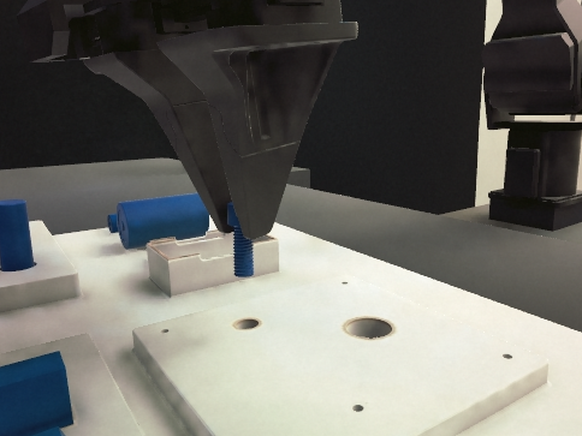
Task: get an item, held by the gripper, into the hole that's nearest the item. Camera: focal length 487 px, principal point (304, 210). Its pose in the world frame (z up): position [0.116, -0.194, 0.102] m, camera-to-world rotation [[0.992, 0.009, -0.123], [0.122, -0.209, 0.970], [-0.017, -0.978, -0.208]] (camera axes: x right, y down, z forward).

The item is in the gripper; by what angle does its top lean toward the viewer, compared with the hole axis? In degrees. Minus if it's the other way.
-2
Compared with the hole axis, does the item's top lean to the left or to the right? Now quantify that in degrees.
right, 2 degrees
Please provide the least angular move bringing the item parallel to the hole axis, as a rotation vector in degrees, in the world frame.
[2, -1, 0]
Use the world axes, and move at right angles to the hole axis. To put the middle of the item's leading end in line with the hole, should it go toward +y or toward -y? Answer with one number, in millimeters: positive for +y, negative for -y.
+4.9
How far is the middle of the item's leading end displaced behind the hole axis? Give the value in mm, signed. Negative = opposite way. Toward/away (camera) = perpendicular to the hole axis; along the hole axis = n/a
-5.0
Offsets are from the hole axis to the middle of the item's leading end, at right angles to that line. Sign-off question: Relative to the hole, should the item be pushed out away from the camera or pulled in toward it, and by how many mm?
Out away from the camera, 5.0 mm
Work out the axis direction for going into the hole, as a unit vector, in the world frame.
[0.00, 0.00, -1.00]
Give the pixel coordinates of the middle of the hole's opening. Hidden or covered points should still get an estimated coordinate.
(247, 323)
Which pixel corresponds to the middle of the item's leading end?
(244, 274)
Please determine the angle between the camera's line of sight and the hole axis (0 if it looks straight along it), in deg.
65 degrees
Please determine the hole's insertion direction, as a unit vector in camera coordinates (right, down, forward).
[0.02, 0.98, 0.21]
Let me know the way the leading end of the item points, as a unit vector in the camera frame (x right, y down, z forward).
[-0.01, 0.99, 0.17]
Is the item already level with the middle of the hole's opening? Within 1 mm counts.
no
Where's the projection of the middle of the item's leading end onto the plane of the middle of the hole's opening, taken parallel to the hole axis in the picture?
(246, 329)
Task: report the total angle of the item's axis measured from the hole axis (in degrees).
3 degrees
